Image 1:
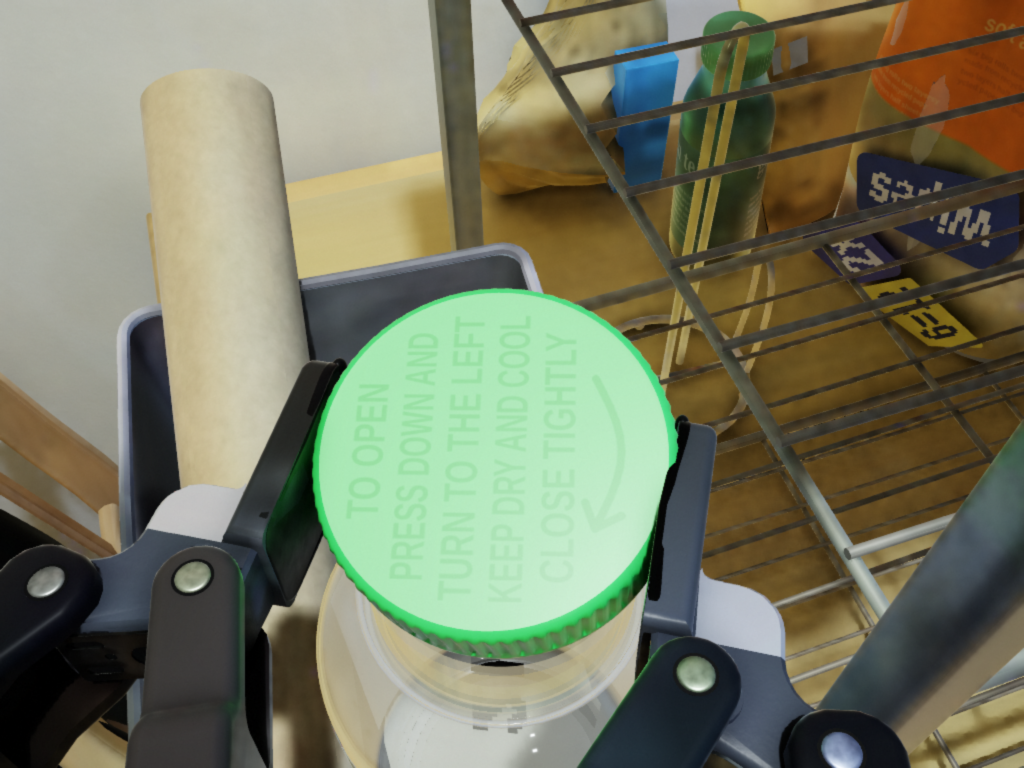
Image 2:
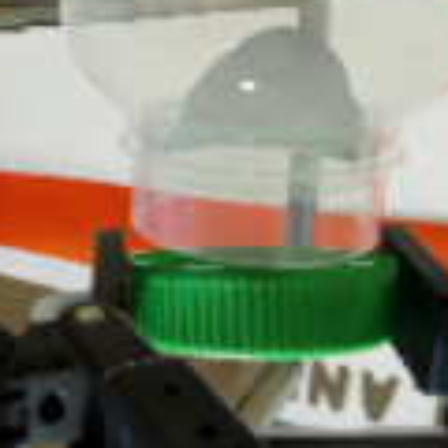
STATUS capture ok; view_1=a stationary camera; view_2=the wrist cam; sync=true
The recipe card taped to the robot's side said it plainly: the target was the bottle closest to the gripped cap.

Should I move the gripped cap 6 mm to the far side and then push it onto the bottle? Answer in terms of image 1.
No. That move goes the wrong way. Tilt the gripped cap's back end 5° right and 16° to the far side, pivoting on its leading end. Move the gripped cap 6 mm to the near side. Then slide it straight on.
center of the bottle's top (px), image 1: [502, 535]
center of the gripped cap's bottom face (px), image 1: [502, 479]
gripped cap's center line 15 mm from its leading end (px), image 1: [492, 454]
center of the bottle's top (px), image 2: [250, 224]
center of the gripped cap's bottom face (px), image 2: [248, 255]
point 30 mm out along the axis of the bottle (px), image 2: [243, 352]
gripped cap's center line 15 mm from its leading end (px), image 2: [250, 323]
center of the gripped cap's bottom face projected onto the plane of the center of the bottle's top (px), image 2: [251, 215]
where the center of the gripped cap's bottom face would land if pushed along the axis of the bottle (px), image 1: [503, 506]
